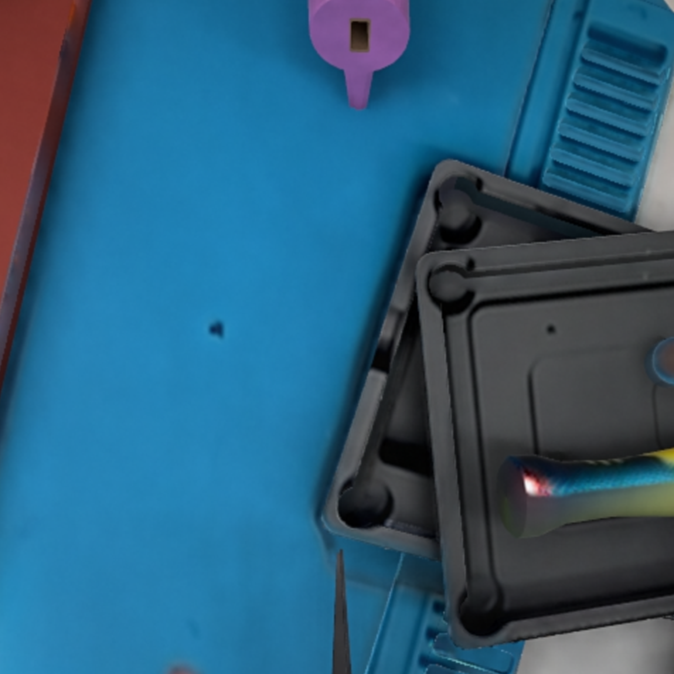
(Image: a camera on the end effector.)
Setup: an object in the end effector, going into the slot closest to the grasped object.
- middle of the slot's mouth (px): [359, 35]
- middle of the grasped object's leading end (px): [339, 551]
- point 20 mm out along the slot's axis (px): [362, 136]
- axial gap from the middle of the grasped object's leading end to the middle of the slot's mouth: 102 mm
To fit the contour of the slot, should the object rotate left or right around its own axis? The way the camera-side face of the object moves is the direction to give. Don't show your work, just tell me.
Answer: right
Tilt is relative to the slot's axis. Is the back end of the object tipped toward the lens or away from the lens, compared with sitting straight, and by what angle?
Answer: Away from the lens, 4°
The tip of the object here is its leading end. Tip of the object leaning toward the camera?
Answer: Yes
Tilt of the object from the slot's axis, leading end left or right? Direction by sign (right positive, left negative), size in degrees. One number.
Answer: 0
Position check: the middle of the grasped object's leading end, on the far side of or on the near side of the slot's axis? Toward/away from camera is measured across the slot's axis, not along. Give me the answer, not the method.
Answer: far side
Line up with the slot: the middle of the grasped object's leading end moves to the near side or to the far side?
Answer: near side
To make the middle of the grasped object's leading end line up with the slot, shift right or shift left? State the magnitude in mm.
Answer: 7 mm right
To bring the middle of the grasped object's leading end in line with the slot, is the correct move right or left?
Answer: right
